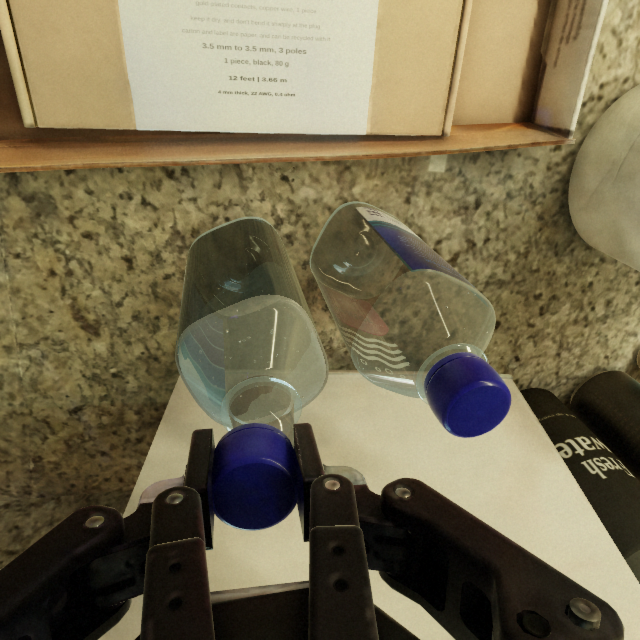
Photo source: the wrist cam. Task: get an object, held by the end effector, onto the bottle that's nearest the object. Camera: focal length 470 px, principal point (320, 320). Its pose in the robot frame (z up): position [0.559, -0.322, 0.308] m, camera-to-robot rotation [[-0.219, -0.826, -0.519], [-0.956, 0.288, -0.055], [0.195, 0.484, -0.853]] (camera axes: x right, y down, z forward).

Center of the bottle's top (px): (266, 442)
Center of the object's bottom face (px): (254, 456)
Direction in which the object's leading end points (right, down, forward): [-0.14, -0.33, 0.93]
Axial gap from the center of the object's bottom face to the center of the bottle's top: 0.0061 m
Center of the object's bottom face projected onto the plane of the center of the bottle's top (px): (252, 444)
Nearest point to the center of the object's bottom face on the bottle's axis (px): (267, 454)
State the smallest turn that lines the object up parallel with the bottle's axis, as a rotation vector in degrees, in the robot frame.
[1, -11, 0]
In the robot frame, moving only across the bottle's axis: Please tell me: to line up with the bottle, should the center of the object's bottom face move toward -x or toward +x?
-x
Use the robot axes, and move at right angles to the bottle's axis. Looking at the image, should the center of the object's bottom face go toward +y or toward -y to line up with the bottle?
-y
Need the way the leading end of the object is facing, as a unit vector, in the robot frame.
[-0.18, -0.01, -0.98]
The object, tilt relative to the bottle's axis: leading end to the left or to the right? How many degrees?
2.7° right
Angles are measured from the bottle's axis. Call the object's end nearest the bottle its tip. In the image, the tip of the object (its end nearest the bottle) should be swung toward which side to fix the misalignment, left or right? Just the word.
left
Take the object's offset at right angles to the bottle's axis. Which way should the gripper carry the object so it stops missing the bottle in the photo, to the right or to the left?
It should carry it to the right.
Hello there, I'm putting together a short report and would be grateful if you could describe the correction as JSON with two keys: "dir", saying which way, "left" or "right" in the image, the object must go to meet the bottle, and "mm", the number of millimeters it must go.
{"dir": "right", "mm": 4.9}
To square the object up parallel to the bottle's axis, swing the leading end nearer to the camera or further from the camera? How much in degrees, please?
10.3° nearer
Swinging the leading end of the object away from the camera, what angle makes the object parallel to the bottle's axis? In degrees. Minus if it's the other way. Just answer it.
-10.3
